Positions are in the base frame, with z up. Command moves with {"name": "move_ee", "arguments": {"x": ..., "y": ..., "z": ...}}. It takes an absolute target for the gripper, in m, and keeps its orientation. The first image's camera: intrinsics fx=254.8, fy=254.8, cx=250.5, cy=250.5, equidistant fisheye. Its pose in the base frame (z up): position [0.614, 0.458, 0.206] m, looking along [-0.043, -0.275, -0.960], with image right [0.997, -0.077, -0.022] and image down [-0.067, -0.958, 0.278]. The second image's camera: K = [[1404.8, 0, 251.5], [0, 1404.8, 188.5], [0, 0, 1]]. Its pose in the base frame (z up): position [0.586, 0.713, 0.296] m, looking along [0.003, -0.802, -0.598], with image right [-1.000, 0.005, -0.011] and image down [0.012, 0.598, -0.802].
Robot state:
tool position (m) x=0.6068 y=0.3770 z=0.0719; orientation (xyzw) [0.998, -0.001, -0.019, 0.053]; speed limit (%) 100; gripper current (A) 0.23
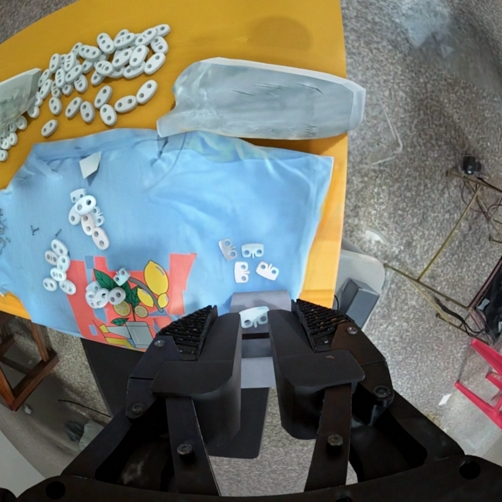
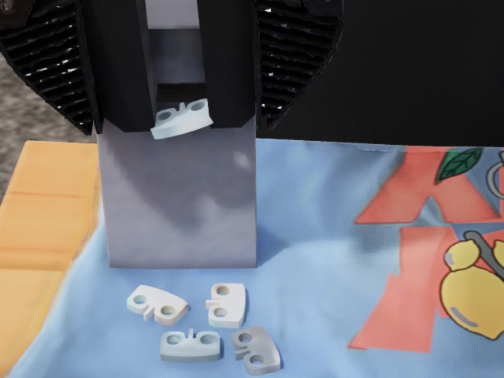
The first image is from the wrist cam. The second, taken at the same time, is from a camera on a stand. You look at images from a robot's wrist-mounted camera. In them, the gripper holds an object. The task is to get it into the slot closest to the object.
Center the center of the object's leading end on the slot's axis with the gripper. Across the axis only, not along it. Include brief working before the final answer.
Now at x=0.6068 y=0.3770 z=0.0719
Move by x=-0.0021 y=0.0000 z=-0.0002
x: 0.6068 - 0.0021 = 0.6047
y: 0.3770 + 0.0000 = 0.3770
z: 0.0719 - 0.0002 = 0.0717
So: {"name": "move_ee", "arguments": {"x": 0.6047, "y": 0.3770, "z": 0.0717}}
